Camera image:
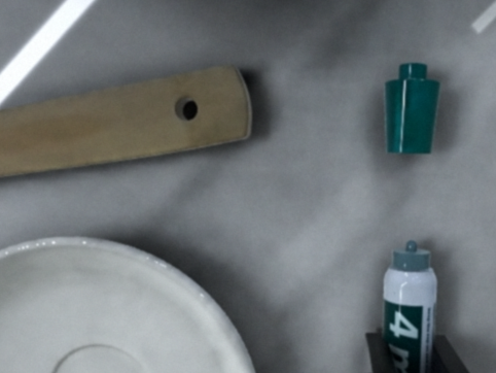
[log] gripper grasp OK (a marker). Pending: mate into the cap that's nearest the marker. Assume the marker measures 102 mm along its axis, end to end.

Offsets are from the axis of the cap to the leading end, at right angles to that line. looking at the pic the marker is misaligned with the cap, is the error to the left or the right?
to the right

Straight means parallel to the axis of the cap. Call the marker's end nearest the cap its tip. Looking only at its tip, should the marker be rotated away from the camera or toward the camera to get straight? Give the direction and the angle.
Toward the camera, 2.7°

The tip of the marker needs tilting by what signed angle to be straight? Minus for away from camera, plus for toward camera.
+2.7°

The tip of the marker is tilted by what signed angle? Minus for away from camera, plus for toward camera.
-2.7°
